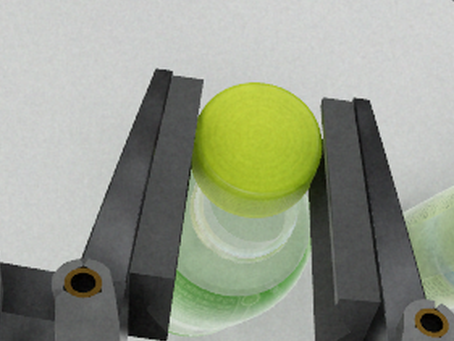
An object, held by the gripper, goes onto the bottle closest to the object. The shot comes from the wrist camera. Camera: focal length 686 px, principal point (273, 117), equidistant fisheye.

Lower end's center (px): (253, 159)
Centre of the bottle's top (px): (255, 195)
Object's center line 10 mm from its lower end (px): (257, 141)
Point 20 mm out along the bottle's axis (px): (273, 175)
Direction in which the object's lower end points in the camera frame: [-0.14, 0.45, 0.88]
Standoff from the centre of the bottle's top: 2.11 cm
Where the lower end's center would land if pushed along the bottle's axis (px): (236, 182)
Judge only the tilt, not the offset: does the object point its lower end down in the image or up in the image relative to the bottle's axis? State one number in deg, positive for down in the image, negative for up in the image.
6
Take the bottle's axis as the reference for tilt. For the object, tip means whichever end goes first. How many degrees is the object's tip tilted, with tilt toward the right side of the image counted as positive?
6°
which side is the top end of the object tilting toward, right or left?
left
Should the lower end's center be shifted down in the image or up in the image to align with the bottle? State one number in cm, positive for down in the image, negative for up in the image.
0.35
